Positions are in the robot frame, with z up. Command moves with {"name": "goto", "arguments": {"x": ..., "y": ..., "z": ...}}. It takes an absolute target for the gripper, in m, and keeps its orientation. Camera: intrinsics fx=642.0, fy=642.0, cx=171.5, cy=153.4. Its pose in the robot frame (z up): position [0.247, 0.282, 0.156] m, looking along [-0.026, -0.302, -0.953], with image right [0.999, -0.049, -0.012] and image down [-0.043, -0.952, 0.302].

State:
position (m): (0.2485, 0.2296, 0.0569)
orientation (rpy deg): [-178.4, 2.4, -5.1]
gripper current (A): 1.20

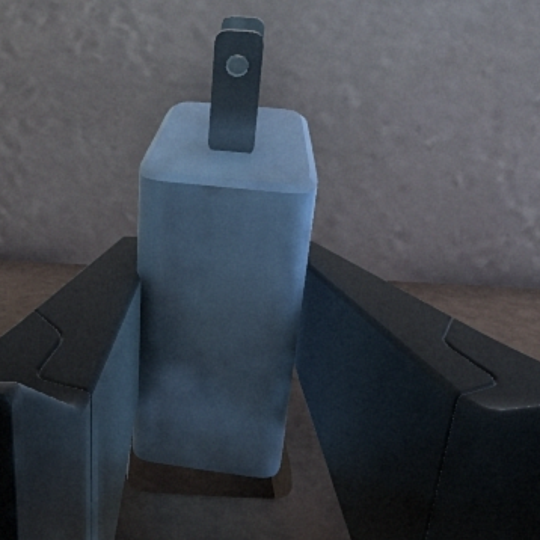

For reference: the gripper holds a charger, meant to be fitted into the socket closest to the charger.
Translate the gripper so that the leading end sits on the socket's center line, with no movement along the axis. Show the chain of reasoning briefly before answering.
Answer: Now at (0.2485, 0.2296, 0.0569)
Move by (-0.0013, 0.0001, 0.0014)
x: 0.2485 - 0.0013 = 0.2472
y: 0.2296 + 0.0001 = 0.2297
z: 0.0569 + 0.0014 = 0.0583
=> {"name": "goto", "arguments": {"x": 0.2472, "y": 0.2297, "z": 0.0583}}

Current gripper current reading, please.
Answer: 1.20 A
